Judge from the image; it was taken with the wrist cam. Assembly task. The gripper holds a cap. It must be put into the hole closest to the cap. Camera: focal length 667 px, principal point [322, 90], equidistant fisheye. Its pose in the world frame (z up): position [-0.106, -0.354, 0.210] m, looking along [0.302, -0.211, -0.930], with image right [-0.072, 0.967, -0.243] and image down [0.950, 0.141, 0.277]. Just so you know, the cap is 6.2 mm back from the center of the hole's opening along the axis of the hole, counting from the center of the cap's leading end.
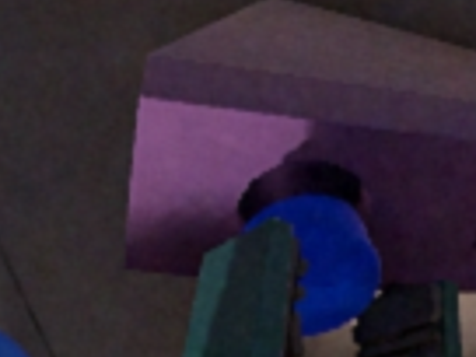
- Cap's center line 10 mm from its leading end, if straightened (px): [306, 281]
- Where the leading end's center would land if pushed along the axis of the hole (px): [297, 230]
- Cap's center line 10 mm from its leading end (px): [312, 280]
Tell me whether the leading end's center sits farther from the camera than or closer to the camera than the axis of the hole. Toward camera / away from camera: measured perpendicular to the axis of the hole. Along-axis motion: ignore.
Farther
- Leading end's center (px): [300, 249]
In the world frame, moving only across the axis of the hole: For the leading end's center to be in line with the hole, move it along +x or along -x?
-x
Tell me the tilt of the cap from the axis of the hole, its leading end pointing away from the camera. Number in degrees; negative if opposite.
1
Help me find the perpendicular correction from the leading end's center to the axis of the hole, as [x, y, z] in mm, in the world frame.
[-4.2, 1.2, 0.4]
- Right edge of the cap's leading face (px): [364, 231]
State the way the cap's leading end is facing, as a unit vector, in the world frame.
[-0.15, -0.51, -0.85]
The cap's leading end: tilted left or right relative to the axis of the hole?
Left
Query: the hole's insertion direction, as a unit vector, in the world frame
[-0.19, -0.39, -0.90]
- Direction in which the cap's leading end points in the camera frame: [-0.27, -0.45, 0.85]
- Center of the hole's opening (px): [303, 216]
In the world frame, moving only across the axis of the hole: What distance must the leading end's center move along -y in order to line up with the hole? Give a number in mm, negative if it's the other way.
-1.2
